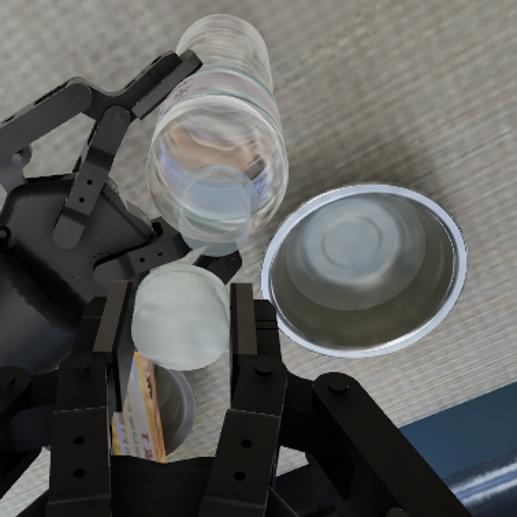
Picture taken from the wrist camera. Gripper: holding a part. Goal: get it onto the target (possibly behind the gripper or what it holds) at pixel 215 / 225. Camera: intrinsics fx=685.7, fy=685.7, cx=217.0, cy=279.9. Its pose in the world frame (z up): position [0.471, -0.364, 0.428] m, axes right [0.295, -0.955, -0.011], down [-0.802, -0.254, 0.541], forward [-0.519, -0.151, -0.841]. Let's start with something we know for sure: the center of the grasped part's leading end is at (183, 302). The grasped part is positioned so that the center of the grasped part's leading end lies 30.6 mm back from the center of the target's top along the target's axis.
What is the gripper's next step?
Tilt the part's back end 5 deg toward the viewer, pivoting on its leading end. Shift the part 9.1 mm to the right and 12.0 mm toward the viewer. Then slide it straight on.

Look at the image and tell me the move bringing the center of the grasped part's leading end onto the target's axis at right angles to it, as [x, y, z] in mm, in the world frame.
[13.8, -6.0, 0.0]

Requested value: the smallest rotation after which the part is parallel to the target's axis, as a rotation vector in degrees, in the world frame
[0, 5, 0]

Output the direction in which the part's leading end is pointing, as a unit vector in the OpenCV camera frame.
[0.03, -0.61, 0.79]

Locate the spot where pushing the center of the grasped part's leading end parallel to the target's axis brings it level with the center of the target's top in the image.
(187, 254)
